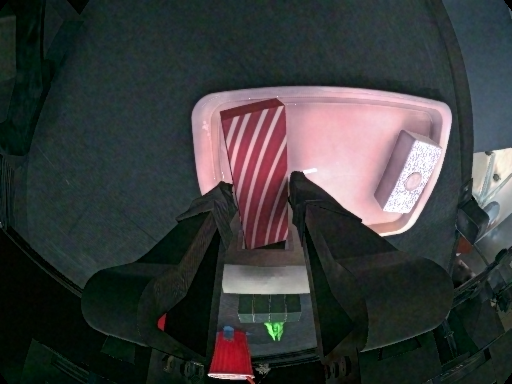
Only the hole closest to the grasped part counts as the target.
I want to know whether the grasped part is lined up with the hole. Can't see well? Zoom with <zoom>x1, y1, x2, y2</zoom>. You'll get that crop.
<zoom>150, 40, 370, 260</zoom>
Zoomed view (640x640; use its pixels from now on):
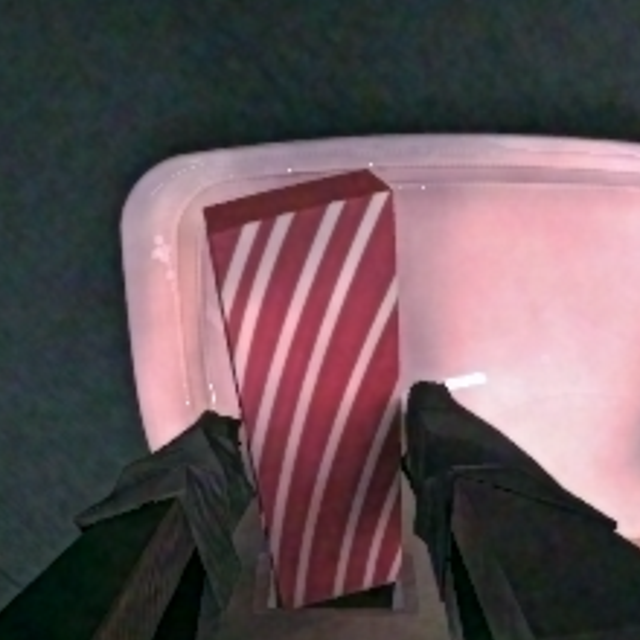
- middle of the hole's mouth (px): [336, 583]
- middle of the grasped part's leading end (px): [336, 575]
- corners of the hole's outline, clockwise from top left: [272, 558], [398, 559], [404, 609], [268, 607]
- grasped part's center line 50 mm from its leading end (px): [310, 364]
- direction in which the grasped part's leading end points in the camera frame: [0.11, 0.78, 0.61]
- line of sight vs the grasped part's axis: 40°
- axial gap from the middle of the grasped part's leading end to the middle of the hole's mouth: 2 mm
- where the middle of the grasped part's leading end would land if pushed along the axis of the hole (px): [336, 581]
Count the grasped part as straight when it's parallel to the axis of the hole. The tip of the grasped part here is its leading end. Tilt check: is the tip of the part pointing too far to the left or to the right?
right
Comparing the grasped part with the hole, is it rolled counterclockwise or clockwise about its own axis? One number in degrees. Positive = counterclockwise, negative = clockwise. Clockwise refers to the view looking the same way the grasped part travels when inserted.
15
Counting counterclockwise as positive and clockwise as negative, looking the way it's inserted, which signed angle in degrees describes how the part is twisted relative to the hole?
15°
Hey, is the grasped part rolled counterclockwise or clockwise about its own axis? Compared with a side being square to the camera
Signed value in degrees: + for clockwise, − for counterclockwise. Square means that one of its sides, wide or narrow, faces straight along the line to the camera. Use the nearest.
-10
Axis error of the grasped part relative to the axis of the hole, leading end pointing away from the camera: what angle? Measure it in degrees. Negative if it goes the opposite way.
2
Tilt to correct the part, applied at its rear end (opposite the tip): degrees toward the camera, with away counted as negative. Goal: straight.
-2°
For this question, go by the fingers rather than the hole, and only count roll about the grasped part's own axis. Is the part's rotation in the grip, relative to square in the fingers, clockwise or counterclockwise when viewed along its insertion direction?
Counterclockwise
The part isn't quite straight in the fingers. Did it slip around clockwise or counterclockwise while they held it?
It slipped around counterclockwise, 15 degrees.
